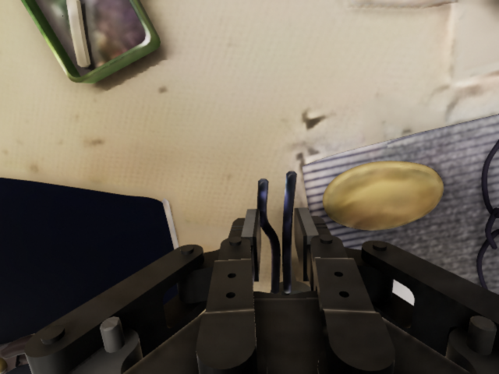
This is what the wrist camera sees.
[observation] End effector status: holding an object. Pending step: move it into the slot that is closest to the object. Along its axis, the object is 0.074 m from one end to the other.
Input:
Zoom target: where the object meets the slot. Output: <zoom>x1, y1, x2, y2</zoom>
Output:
<zoom>240, 210, 340, 310</zoom>
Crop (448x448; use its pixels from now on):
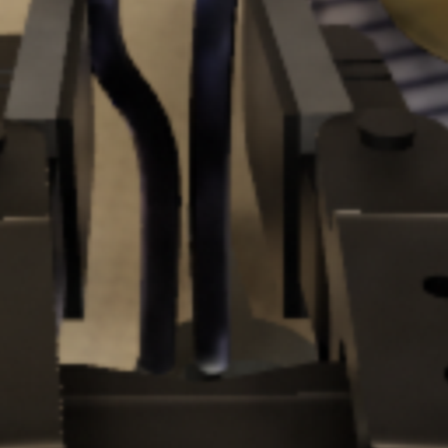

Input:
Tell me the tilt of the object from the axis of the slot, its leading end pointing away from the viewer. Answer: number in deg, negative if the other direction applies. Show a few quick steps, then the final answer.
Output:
Leading end at [184, 371]
30 mm back along its center line: [188, 167]
If it were straight, that would be at [181, 169]
The difference has a component of 1.9 px away from the viewer
At about 4.02 px/mm, that's 1.9 / 4.02 = 0.5 mm
Its tail end leans asin(0.5 / 30) = 1° that way, so its leading end points toward the viewer
So: -1

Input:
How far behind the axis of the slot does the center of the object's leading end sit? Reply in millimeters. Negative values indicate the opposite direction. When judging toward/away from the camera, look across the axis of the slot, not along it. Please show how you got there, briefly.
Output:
Leading end at [184, 371], slot at [233, 376]
Gap along the axis ≈ 1.6 mm
Pushed straight in, it lands at [184, 381]
Its miss has a component of 7.5 px toward the viewer
Scale that way ≈ 4.97 px/mm
Offset = 7.5 / 4.97 = 1.5 mm
So: -1.5

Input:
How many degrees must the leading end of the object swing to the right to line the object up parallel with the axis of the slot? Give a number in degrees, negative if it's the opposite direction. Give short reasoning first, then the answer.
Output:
Leading end at [184, 371]
30 mm back along its center line: [188, 167]
If it were straight, that would be at [181, 169]
The difference has a component of 7.0 px to the right
At about 8.05 px/mm, that's 7.0 / 8.05 = 0.9 mm
Its tail end leans asin(0.9 / 30) = 2° that way, so its leading end points to the left
So: 2
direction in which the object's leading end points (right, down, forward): [0.01, 0.96, 0.29]
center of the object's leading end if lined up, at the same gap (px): [233, 366]
